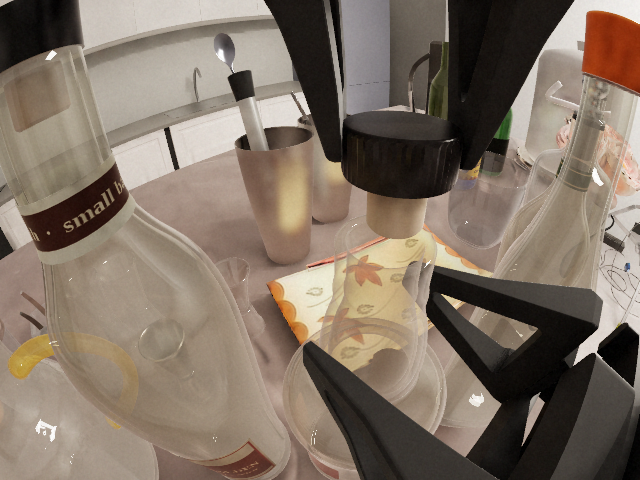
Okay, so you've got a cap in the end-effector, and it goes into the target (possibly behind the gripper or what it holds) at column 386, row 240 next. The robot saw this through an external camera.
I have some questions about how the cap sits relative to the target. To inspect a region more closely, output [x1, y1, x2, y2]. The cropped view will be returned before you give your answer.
[270, 30, 530, 290]
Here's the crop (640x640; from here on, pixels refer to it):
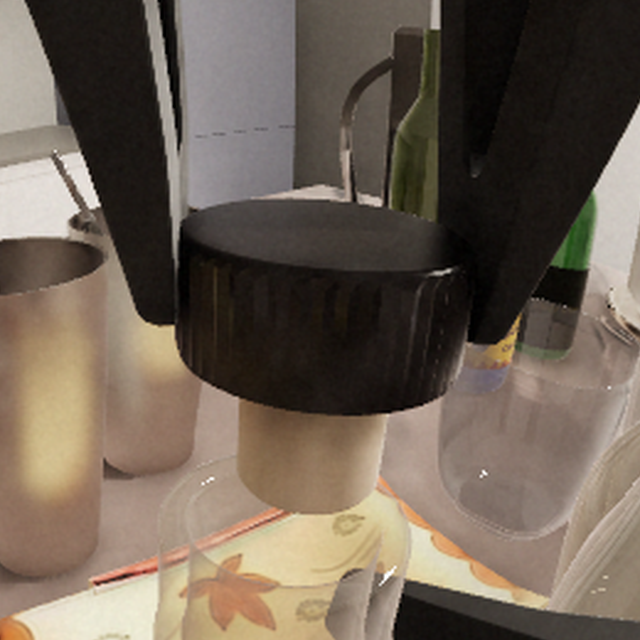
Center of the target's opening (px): (286,517)
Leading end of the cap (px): (306,476)
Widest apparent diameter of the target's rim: 197 px
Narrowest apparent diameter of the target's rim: 120 px
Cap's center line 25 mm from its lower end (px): (325,251)
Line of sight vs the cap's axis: 57 degrees
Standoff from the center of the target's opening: 6.9 mm
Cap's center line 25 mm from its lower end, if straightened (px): (326,252)
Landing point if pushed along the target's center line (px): (300,527)

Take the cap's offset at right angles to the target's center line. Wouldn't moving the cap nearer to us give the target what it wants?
No

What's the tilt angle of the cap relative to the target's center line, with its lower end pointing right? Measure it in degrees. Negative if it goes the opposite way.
0
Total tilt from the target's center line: 1 degree
